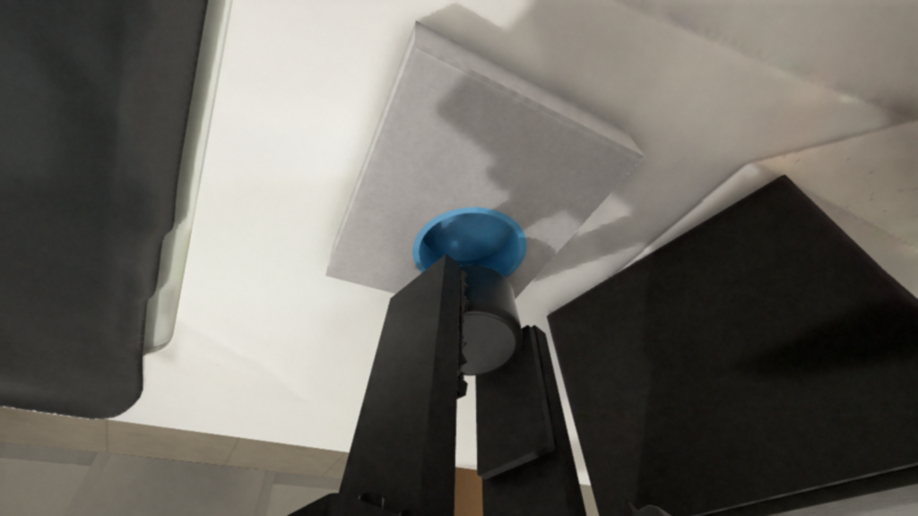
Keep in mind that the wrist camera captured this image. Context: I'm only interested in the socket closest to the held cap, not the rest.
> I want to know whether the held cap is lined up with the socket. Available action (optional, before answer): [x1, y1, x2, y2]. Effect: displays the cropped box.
[340, 150, 570, 380]
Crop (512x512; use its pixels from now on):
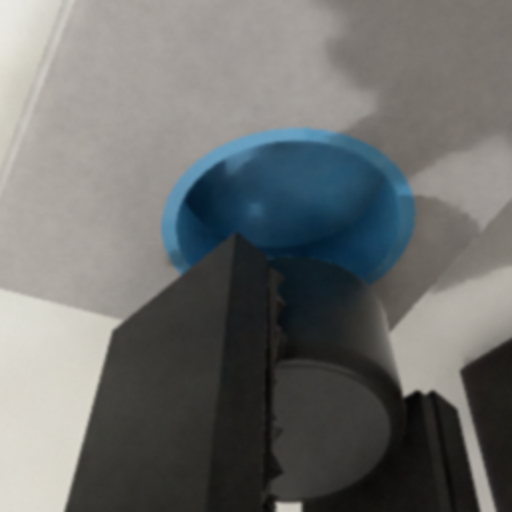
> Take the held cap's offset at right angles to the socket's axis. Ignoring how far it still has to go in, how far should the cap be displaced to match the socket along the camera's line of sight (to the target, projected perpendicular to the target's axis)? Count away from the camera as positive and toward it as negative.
-18 mm
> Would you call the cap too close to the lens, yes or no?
No
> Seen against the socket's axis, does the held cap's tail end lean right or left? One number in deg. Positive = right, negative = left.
-1
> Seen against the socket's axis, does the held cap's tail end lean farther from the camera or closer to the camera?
closer
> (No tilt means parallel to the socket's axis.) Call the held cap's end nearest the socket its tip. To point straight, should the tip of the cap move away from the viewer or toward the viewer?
toward
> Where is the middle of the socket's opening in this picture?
(288, 229)
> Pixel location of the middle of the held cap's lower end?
(287, 334)
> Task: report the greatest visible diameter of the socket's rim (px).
225
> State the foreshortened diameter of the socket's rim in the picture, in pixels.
161
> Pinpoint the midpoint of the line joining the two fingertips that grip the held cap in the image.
(289, 375)
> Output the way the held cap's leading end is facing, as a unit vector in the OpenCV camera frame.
[-0.03, -0.57, 0.82]
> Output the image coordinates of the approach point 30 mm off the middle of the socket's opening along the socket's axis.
(305, 379)
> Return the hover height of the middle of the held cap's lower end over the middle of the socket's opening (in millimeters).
7
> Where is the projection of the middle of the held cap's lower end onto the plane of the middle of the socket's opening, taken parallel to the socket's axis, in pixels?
(284, 303)
